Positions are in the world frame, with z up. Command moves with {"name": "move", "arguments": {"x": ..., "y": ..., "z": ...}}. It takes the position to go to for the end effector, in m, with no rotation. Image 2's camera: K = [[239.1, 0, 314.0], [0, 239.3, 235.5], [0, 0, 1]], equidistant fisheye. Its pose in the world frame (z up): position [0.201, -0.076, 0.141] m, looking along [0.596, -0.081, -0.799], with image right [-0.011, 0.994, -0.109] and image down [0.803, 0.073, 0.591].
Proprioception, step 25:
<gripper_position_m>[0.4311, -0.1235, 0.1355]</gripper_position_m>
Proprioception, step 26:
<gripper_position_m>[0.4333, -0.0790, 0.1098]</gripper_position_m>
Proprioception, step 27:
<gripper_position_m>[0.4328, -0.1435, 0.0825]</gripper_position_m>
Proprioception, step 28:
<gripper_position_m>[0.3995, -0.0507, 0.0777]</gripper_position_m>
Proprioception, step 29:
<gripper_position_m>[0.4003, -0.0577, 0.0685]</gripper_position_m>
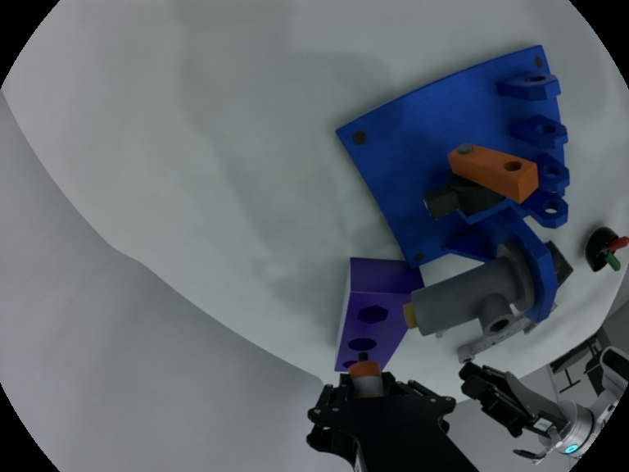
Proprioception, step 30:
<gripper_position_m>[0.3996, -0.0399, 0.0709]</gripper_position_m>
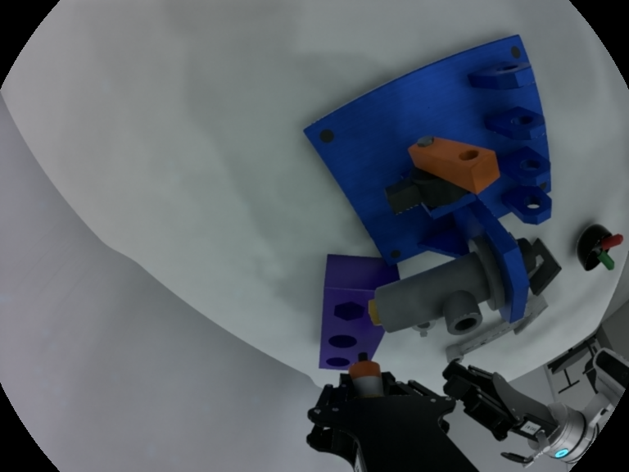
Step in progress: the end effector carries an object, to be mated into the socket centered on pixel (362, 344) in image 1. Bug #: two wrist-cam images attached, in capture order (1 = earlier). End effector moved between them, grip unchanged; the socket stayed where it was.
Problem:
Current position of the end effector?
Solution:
[0.3996, -0.0399, 0.0709]
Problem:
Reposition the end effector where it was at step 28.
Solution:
{"name": "move", "arguments": {"x": 0.3995, "y": -0.0507, "z": 0.0777}}
